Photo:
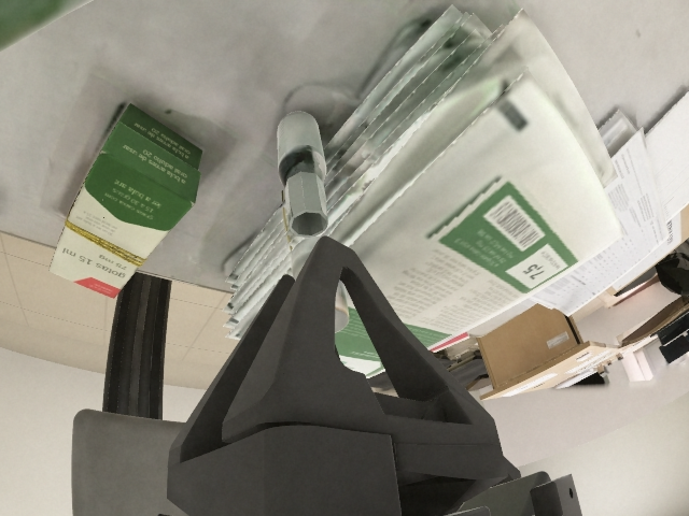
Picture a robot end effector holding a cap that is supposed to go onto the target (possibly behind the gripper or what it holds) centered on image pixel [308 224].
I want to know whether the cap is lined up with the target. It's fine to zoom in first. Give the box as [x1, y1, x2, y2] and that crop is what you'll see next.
[260, 190, 370, 300]
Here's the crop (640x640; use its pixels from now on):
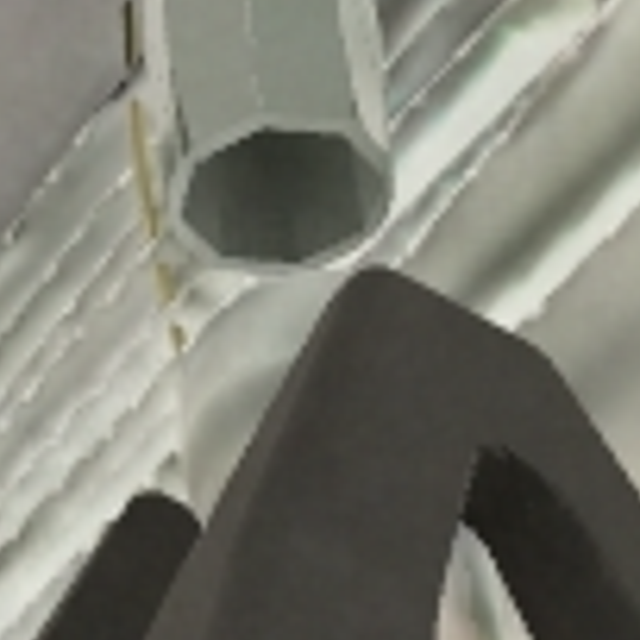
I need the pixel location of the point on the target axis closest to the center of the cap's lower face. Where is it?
(304, 368)
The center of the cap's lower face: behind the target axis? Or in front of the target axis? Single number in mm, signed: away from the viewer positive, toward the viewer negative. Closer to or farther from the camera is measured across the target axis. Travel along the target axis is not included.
1
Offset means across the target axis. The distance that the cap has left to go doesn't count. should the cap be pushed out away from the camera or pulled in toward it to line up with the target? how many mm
pulled in toward the camera, 1 mm
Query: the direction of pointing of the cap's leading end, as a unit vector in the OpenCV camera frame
[-0.14, -0.77, 0.62]
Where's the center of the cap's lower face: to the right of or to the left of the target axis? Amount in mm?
right, 1 mm
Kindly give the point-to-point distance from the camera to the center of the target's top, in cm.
13.8 cm
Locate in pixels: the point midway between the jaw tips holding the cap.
(325, 429)
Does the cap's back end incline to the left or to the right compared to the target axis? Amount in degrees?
left, 2 degrees
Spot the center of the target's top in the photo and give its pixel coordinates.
(281, 198)
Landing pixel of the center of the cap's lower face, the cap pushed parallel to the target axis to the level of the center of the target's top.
(304, 209)
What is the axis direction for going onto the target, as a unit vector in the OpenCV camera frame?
[-0.17, -0.79, 0.58]
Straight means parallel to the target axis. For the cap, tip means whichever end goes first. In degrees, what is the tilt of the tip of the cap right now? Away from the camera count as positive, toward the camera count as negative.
+2°
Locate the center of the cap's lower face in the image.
(328, 378)
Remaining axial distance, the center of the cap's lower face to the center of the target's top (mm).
15 mm
